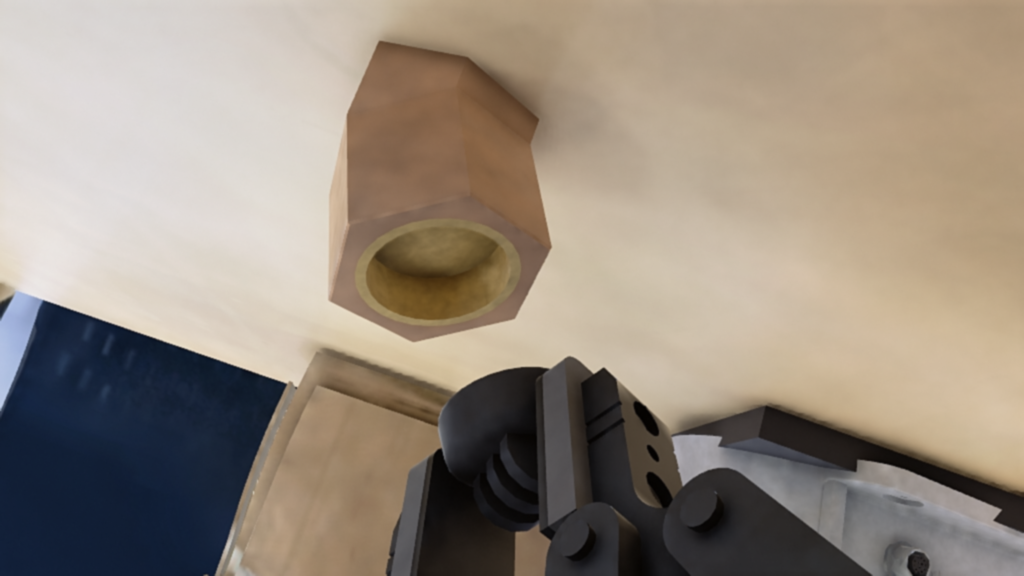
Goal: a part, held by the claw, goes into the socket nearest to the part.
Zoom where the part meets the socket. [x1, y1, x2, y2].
[240, 90, 720, 570]
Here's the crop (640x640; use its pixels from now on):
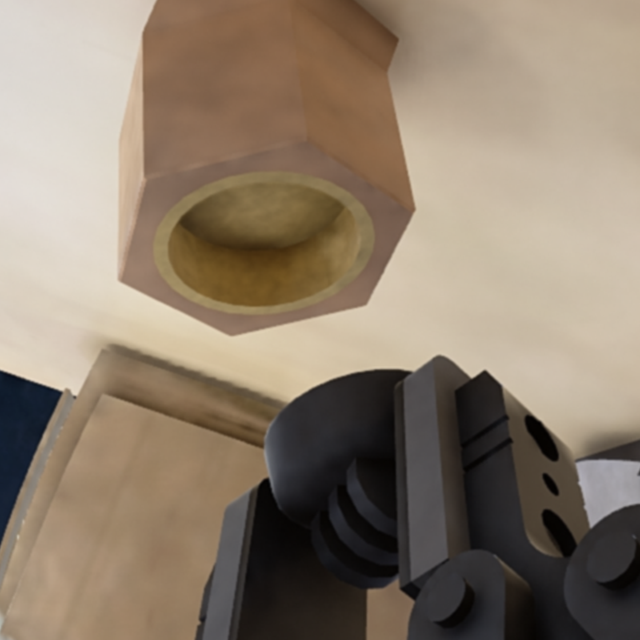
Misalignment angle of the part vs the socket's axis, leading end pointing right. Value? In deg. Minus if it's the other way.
-7
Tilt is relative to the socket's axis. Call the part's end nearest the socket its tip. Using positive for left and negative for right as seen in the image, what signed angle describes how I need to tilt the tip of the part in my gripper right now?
-7°
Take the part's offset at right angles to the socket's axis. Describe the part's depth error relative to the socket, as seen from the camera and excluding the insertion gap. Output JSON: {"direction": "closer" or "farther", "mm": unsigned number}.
{"direction": "closer", "mm": 2}
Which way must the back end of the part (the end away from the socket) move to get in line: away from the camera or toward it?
Away from the camera
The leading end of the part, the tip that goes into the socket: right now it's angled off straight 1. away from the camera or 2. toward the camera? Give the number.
1
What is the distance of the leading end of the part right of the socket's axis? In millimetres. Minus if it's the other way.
11
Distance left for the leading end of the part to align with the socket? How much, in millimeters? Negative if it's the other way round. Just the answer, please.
11
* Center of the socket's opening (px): (265, 248)
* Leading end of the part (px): (357, 426)
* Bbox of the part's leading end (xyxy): [263, 366, 450, 479]
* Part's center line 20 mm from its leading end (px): (394, 553)
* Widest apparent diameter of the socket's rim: 193 px
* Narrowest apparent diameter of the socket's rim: 123 px
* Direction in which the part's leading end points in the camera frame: [-0.24, -0.73, 0.64]
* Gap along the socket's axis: 36 mm
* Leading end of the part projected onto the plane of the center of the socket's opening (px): (329, 233)
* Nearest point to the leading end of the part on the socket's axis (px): (283, 442)
